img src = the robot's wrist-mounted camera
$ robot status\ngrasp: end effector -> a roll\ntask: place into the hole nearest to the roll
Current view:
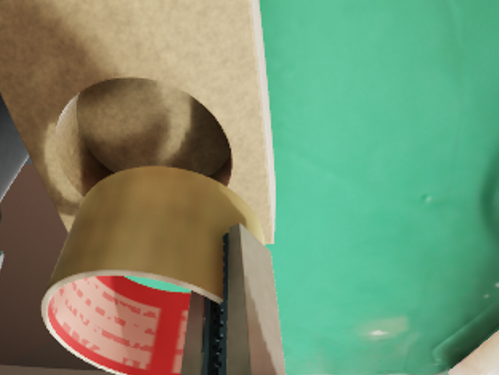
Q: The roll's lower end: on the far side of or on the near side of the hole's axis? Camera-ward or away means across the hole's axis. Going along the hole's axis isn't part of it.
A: Far side
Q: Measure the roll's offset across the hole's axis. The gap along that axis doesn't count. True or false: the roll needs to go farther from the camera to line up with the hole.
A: False
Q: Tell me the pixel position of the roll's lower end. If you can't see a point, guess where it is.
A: x=169, y=239
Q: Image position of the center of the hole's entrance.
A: x=140, y=159
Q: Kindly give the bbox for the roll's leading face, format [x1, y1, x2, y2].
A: [78, 165, 264, 294]
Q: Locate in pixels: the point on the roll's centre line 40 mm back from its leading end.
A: x=151, y=319
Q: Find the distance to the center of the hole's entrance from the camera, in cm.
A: 20.5 cm
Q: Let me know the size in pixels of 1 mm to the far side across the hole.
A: 1.7
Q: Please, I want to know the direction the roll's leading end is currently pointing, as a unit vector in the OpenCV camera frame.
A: [0.11, -0.78, 0.61]
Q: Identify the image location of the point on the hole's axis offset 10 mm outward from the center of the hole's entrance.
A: x=135, y=172
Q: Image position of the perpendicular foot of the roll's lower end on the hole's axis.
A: x=122, y=205
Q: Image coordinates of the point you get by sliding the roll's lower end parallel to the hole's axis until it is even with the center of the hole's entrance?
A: x=181, y=191
